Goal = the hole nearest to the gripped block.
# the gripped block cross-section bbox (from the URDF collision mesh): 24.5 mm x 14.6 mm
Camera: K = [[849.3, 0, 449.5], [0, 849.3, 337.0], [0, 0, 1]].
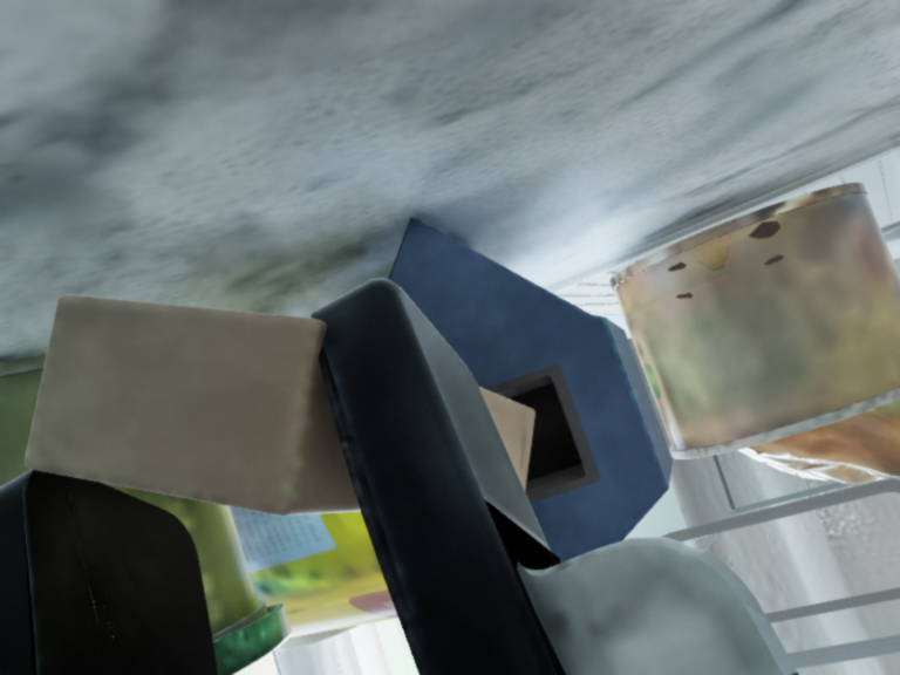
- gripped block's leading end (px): [456, 445]
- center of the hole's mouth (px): [491, 451]
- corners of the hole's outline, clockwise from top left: [402, 427], [550, 374], [586, 476], [434, 525]
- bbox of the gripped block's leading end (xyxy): [379, 391, 536, 503]
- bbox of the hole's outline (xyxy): [402, 374, 586, 525]
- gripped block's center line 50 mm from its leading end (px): [313, 421]
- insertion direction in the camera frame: [0.27, 0.04, 0.96]
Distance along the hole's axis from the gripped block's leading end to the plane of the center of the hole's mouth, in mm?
Can't tell exactly when looking along the axis: about 3 to 19 mm. A side view would help.
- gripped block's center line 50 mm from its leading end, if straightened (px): [331, 485]
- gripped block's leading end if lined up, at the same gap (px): [478, 456]
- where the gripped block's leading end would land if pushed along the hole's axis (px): [470, 440]
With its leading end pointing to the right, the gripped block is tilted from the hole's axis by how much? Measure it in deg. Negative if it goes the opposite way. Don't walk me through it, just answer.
+3
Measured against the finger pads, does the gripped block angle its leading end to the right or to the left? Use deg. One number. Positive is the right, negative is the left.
+3
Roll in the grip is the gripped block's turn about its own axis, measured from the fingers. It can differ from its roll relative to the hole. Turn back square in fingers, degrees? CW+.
-35°
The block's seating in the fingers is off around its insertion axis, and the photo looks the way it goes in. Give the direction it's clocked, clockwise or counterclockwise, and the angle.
clockwise, 35°
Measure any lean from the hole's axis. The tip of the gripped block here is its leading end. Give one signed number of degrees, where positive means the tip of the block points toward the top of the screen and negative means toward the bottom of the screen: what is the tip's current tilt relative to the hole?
-8
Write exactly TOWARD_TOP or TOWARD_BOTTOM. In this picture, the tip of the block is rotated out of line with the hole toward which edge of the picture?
TOWARD_BOTTOM
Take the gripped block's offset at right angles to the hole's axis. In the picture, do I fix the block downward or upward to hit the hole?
Fix it downward in the picture.
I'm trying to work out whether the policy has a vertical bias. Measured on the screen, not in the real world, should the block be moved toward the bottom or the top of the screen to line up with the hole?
Bottom
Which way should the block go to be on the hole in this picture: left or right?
right
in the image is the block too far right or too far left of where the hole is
too far left
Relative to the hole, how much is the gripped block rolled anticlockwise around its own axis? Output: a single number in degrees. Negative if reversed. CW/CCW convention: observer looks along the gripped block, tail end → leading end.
-26
